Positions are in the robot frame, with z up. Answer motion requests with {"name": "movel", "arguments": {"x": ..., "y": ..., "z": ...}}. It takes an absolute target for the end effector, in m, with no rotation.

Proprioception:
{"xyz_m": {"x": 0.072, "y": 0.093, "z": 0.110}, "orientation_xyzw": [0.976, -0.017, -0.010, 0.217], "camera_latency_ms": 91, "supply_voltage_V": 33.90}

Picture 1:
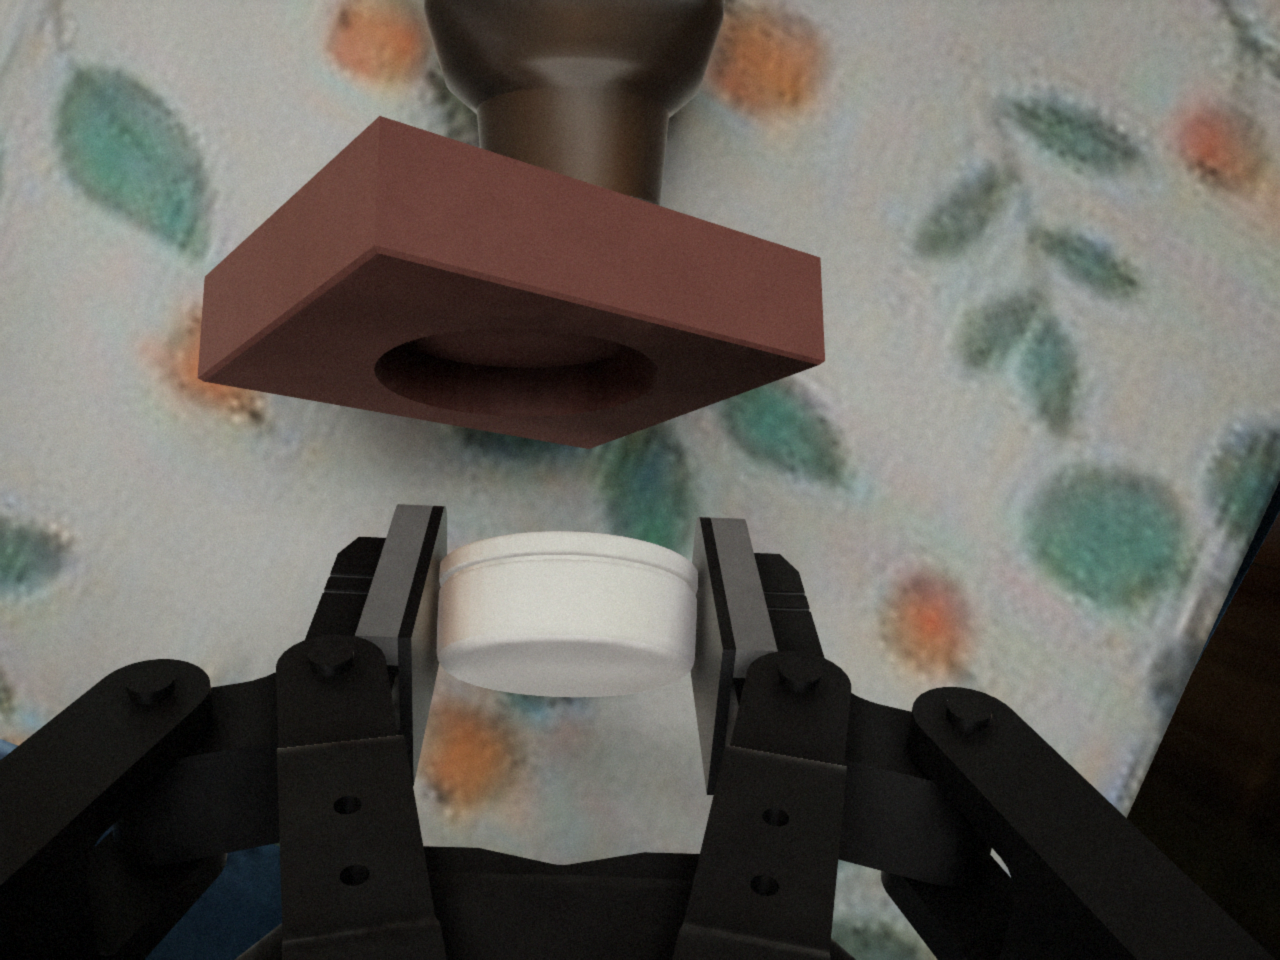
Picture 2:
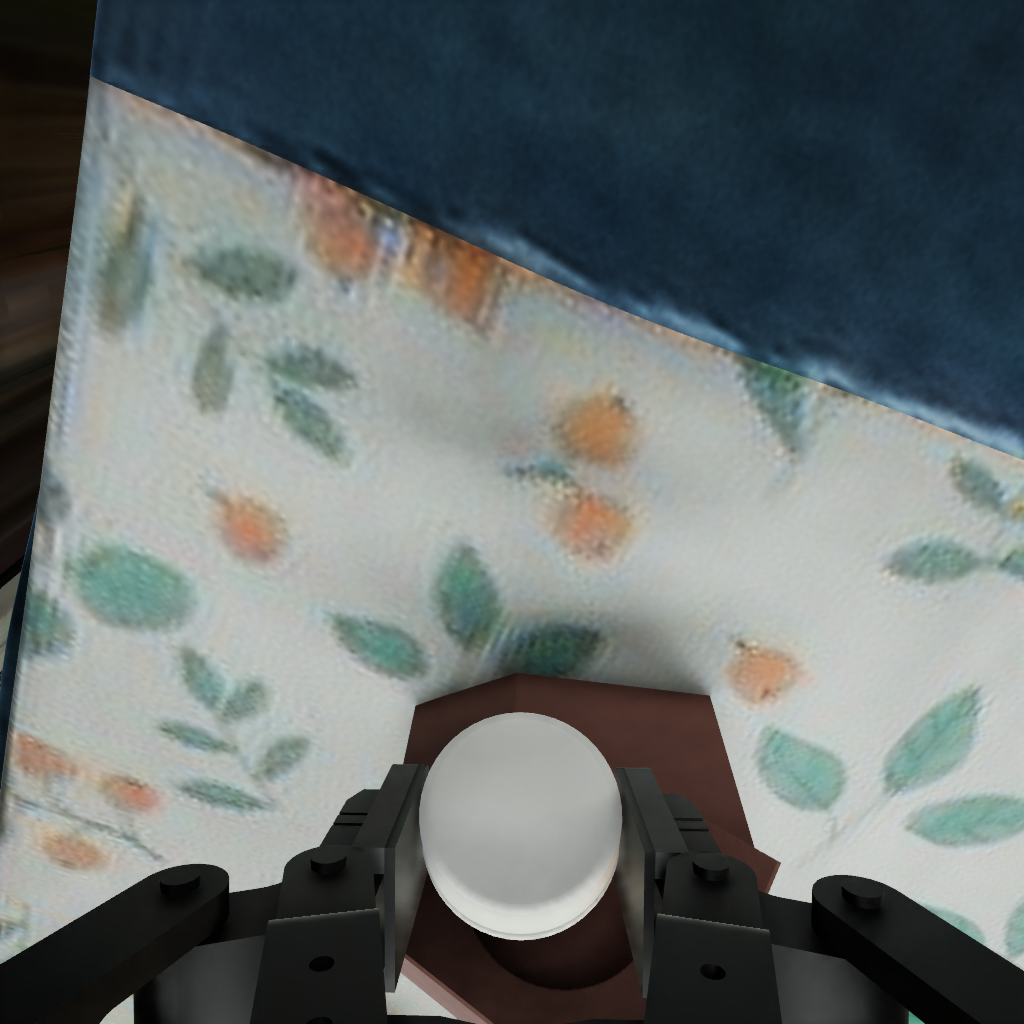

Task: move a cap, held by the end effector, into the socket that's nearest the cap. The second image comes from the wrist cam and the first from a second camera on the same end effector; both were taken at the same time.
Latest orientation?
[0.976, -0.017, -0.010, 0.217]
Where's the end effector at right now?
{"x": 0.072, "y": 0.093, "z": 0.110}
